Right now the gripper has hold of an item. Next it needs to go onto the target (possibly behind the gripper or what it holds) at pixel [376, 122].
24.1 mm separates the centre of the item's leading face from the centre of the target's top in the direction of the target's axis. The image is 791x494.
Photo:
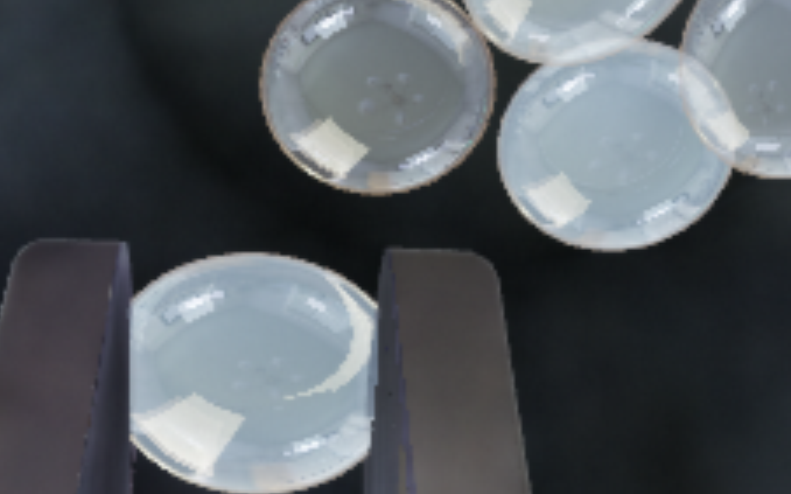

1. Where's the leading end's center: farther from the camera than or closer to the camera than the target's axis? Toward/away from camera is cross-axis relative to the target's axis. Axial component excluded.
Farther

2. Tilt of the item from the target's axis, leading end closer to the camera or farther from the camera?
Closer

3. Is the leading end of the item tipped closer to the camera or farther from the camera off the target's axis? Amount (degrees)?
8 degrees closer

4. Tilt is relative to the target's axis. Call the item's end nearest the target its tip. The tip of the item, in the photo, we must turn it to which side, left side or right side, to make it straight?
right

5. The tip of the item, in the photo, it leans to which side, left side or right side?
left
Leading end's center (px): (255, 337)
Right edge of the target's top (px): (449, 128)
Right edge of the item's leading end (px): (392, 343)
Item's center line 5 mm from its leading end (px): (253, 395)
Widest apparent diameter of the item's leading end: 273 px
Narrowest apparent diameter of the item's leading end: 187 px
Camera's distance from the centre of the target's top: 11.0 cm
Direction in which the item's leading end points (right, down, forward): [0.05, -0.66, 0.75]
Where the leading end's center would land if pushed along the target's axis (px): (281, 150)
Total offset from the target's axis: 8.0 mm
